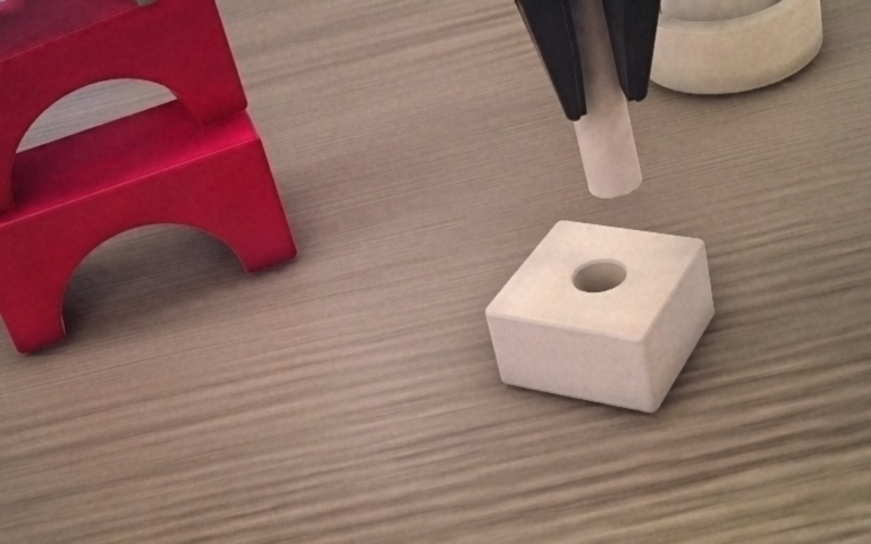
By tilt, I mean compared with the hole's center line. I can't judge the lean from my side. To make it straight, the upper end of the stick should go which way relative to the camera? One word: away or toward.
toward
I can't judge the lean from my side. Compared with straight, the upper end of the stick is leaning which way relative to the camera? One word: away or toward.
away
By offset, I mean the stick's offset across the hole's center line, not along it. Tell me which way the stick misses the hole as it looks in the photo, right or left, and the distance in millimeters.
Right, 6 millimeters
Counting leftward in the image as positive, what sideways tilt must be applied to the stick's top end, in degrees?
-2°
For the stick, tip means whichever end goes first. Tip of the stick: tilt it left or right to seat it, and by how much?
Left by 2°
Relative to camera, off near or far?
Far
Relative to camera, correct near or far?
Near
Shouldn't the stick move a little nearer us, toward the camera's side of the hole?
Yes
